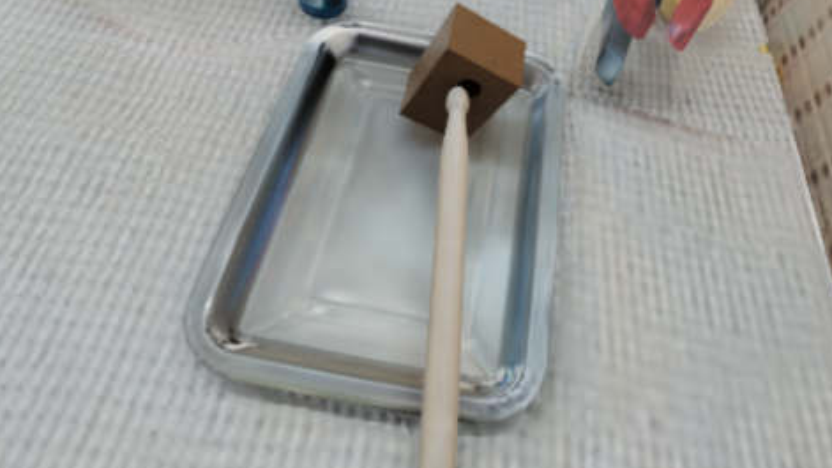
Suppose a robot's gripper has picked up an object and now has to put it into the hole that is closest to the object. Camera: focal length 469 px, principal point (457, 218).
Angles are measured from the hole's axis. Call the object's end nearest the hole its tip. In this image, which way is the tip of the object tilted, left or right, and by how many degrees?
Left, 6 degrees
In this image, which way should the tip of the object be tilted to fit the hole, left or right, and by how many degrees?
Right, 6 degrees
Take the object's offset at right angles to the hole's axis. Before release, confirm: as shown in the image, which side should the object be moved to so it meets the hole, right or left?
Right
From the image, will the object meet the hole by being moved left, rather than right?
No
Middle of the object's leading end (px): (458, 89)
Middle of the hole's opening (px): (469, 88)
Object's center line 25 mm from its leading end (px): (456, 123)
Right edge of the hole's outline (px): (481, 90)
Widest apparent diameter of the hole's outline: 25 px
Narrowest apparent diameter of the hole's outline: 17 px
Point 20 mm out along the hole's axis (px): (464, 114)
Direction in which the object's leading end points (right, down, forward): [0.04, -0.90, 0.44]
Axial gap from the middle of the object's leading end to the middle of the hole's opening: 1.7 mm
